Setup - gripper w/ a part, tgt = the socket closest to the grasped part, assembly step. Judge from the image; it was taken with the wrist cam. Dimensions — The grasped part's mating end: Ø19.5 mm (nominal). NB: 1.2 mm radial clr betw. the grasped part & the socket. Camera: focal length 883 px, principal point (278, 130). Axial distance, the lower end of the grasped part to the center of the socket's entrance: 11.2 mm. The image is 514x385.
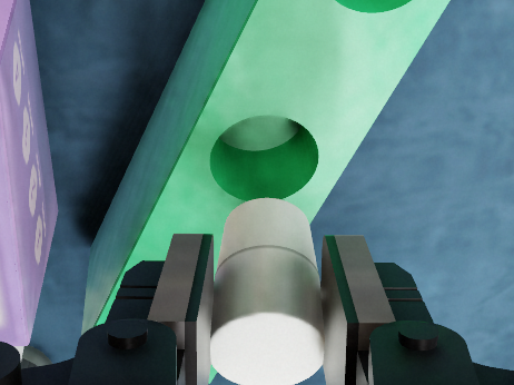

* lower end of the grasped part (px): (267, 228)
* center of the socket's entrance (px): (264, 160)
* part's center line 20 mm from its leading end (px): (267, 307)
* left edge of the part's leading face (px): (224, 231)
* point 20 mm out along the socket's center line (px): (274, 226)
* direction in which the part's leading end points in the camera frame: [-0.01, -0.62, 0.79]
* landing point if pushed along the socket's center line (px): (262, 191)
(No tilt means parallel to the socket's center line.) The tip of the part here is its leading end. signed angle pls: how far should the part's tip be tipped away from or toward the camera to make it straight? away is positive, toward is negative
+2°
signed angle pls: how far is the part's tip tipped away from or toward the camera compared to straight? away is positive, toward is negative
-2°
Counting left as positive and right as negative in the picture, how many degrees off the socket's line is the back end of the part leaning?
5°
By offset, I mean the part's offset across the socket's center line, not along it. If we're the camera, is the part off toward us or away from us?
away from us
